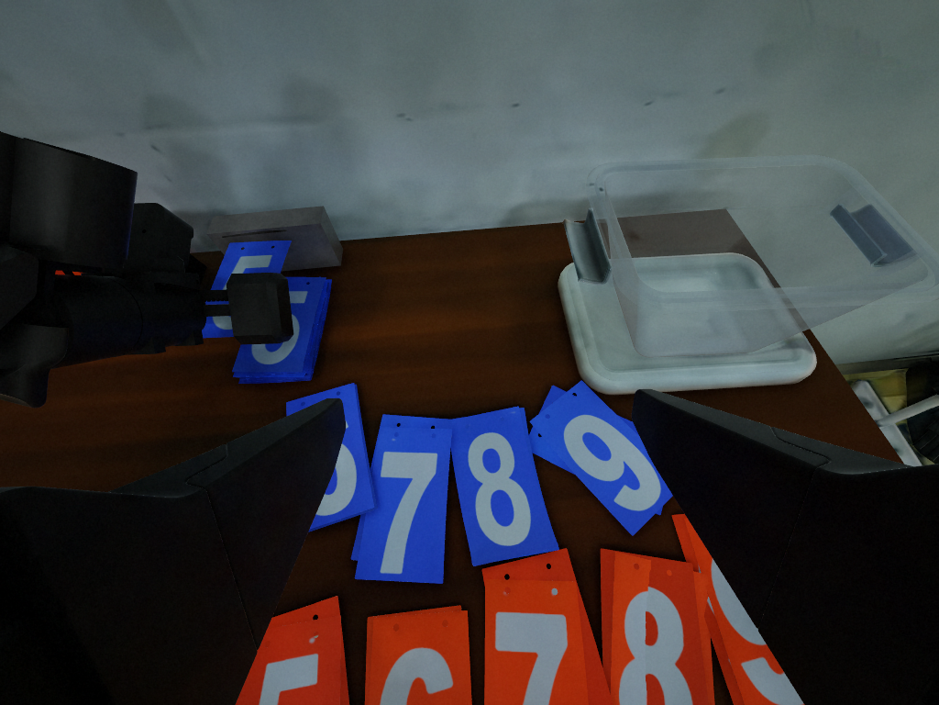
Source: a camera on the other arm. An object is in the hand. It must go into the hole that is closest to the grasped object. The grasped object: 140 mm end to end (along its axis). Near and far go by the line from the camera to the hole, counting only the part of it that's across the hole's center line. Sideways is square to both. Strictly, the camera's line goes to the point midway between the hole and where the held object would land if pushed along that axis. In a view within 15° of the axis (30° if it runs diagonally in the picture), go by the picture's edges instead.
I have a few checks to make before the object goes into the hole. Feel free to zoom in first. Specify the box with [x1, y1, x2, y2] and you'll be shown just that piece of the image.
[160, 200, 340, 380]
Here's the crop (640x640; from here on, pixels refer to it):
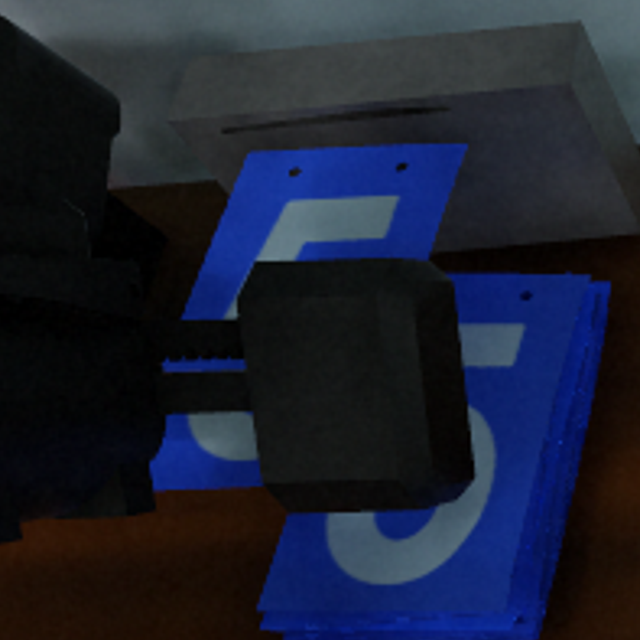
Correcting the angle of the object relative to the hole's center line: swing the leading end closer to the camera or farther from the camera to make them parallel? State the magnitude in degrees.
Farther, 3.0°
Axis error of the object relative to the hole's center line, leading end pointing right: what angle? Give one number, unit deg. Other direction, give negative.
1.5
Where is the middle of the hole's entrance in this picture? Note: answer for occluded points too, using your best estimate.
(334, 118)
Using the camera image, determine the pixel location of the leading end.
(356, 145)
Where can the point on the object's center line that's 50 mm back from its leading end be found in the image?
(319, 255)
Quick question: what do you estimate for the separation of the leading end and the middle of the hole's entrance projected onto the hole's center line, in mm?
12 mm
